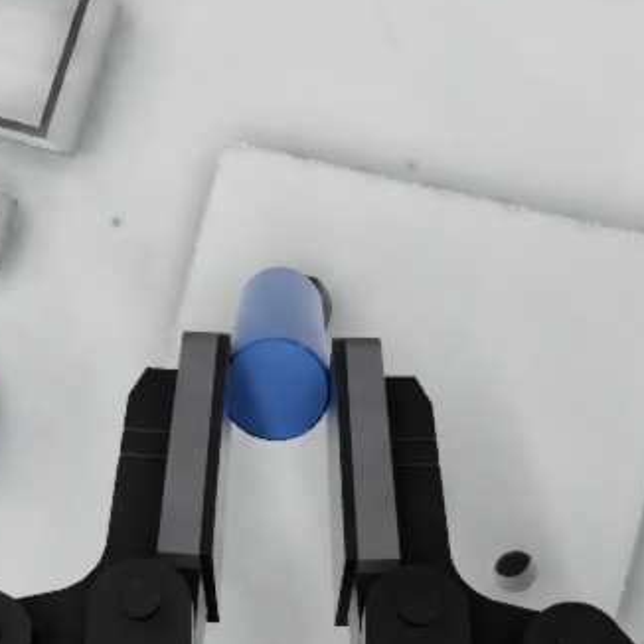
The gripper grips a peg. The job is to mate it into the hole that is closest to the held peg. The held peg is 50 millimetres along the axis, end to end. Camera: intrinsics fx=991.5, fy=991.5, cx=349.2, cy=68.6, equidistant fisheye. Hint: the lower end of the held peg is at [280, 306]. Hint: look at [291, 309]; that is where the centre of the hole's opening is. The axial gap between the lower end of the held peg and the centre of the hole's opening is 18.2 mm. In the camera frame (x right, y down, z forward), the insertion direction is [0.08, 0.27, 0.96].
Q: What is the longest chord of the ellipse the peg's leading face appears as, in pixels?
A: 83 px

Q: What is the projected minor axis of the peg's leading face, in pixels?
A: 79 px

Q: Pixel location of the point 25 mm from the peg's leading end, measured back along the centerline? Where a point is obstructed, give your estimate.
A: [278, 342]

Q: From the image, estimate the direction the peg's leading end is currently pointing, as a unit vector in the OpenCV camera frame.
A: [-0.06, -0.01, 1.00]

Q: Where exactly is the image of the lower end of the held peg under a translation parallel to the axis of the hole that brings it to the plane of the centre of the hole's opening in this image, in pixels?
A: [292, 310]

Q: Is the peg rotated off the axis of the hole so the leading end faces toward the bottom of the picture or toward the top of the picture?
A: Up

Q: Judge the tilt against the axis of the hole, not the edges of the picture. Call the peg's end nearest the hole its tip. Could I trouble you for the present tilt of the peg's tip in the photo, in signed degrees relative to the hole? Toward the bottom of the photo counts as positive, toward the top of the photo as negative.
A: -16°

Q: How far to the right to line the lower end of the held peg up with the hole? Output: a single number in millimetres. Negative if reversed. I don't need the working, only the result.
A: -0.2

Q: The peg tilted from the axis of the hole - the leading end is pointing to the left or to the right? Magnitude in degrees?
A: Left, 8°

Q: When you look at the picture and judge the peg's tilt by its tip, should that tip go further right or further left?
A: The tip should go further right.

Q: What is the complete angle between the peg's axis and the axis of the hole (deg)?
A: 18°
